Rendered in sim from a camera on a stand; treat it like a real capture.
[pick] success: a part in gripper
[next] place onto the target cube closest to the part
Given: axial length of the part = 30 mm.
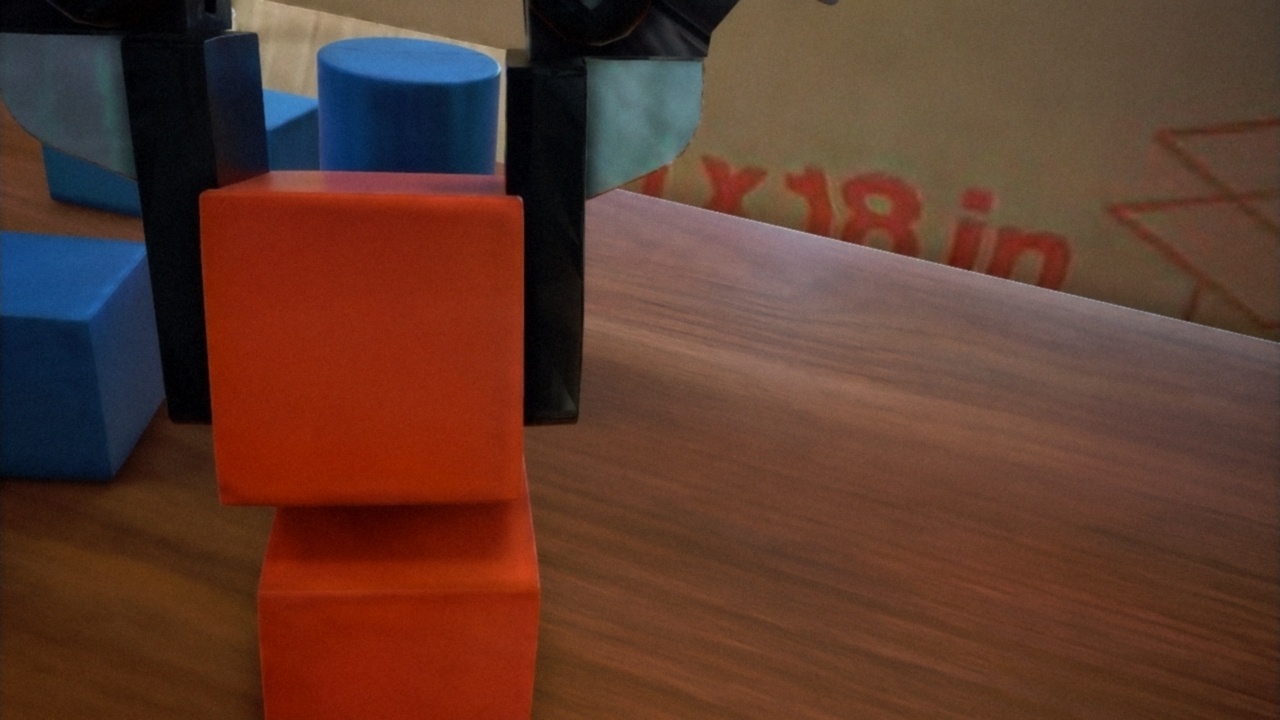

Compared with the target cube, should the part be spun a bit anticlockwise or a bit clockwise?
anticlockwise
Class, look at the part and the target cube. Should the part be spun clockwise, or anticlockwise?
anticlockwise
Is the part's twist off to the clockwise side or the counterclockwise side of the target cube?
clockwise
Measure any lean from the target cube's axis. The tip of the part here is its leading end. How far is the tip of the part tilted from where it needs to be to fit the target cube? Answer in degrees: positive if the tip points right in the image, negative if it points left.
+2°
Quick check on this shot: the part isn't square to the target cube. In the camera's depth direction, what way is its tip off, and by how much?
Toward the camera, 16°
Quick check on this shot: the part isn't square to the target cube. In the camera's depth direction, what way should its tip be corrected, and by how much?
Away from the camera, 16°
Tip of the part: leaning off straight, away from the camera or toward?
Toward
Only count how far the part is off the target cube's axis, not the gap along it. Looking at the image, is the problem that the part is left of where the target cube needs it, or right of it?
It's left of it.
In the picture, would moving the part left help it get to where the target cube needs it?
No
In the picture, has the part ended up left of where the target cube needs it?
Yes
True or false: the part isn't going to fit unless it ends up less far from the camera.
False
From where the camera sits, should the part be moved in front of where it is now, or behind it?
behind
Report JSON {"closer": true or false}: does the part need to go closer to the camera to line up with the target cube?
{"closer": false}
